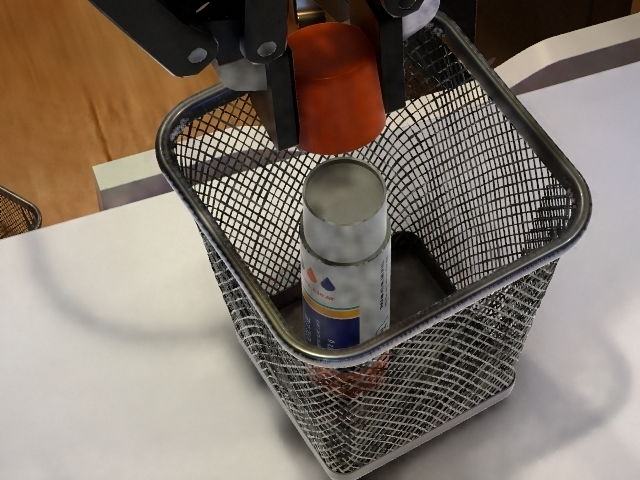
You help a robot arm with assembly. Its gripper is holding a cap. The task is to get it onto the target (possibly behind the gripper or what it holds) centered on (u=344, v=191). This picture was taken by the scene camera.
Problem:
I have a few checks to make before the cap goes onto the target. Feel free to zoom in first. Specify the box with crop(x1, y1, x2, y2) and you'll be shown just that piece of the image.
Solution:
crop(210, 0, 480, 270)
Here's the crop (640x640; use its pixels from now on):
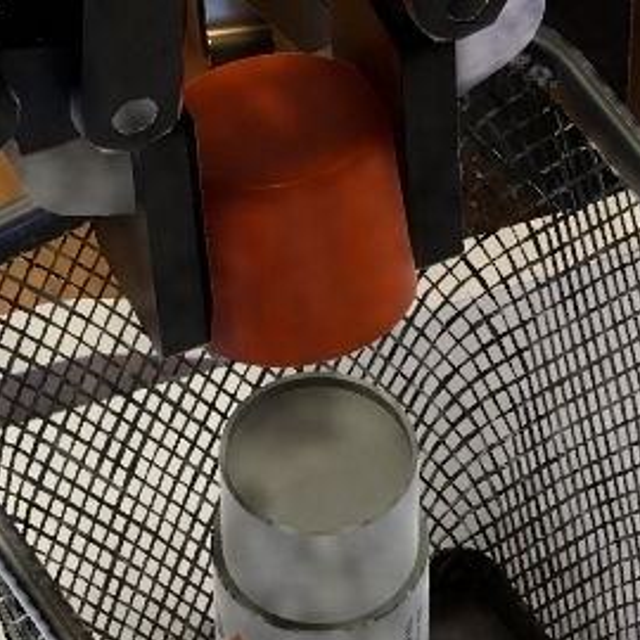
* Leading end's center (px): x=300, y=295
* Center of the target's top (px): x=318, y=452
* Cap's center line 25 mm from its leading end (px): x=268, y=119
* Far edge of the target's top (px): x=317, y=370
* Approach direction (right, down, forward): [0.02, 0.54, 0.84]
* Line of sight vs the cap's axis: 54°
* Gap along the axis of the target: 24.8 mm
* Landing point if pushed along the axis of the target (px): x=302, y=418
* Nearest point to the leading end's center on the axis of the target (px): x=316, y=330
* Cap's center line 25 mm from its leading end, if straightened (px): x=297, y=162

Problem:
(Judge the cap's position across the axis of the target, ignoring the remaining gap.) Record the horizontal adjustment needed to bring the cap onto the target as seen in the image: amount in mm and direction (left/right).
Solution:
1.8 mm right

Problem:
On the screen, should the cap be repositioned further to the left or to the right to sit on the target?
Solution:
It should be repositioned further to the right.

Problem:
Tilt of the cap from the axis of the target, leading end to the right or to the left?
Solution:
Right

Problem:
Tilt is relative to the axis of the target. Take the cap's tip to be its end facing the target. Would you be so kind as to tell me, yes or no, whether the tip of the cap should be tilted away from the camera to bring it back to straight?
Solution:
Yes

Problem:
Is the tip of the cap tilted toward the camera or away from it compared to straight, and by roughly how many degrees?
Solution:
Toward the camera, 17°

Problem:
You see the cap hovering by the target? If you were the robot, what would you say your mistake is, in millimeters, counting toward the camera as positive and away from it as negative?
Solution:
-5.1 mm

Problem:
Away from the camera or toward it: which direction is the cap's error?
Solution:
Away from the camera.
